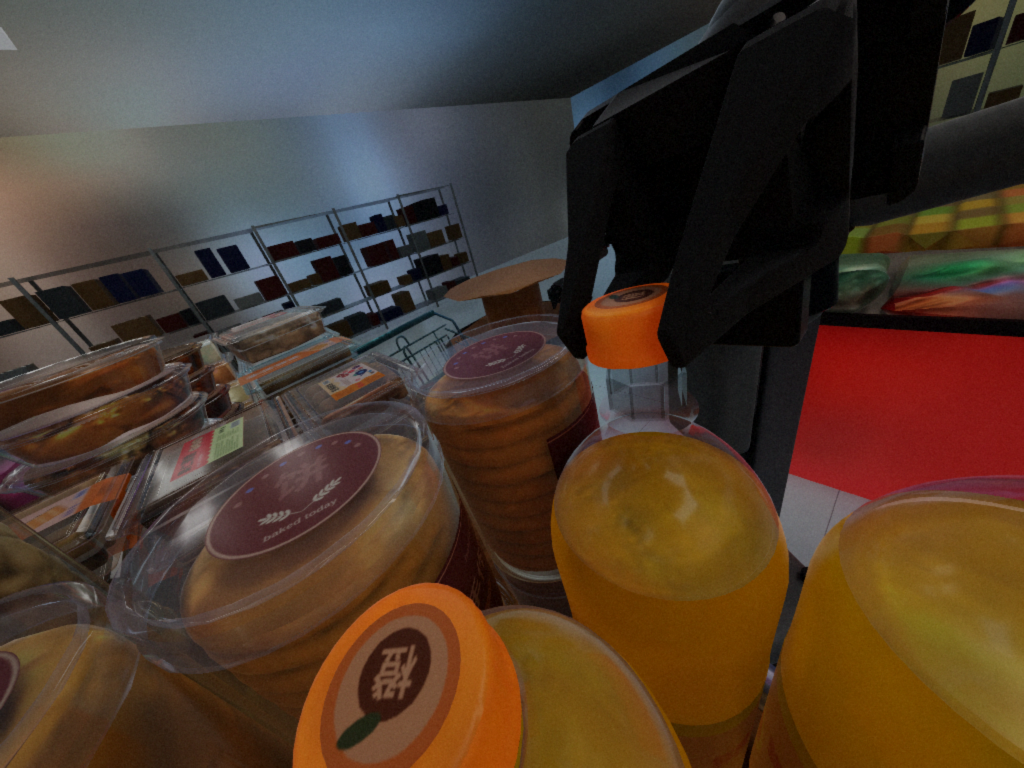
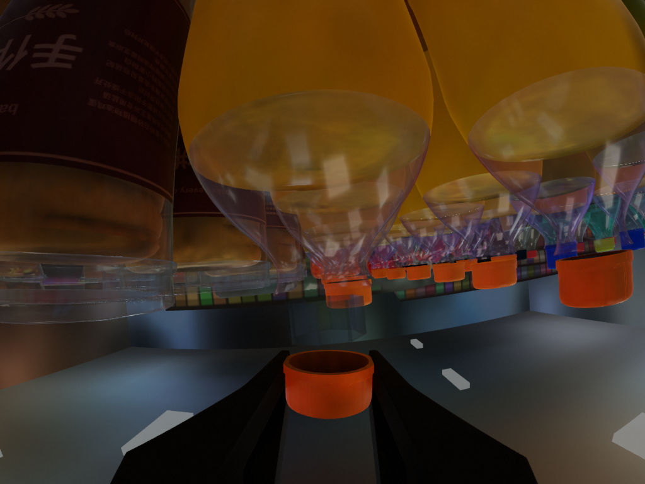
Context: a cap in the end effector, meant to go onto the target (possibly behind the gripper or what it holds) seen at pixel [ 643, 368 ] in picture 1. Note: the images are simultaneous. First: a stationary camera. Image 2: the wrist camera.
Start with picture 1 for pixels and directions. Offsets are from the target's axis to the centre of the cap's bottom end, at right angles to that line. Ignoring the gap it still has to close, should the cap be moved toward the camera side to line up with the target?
No

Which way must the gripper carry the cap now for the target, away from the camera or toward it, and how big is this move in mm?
Away from the camera, 2.1 mm.

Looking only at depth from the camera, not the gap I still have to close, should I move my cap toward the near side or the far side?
Toward the far side.

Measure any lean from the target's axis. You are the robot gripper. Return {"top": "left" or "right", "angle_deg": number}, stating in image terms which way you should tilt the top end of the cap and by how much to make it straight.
{"top": "right", "angle_deg": 4}

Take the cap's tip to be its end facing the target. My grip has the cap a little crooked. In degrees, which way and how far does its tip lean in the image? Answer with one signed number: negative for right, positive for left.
-4°

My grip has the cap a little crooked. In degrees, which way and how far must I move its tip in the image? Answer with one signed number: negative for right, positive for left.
4°

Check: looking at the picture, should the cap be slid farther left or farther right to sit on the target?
Farther right

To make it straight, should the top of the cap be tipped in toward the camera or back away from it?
It should be tipped 3 degrees in toward the camera.

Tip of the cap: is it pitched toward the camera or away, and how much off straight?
Toward, 3°
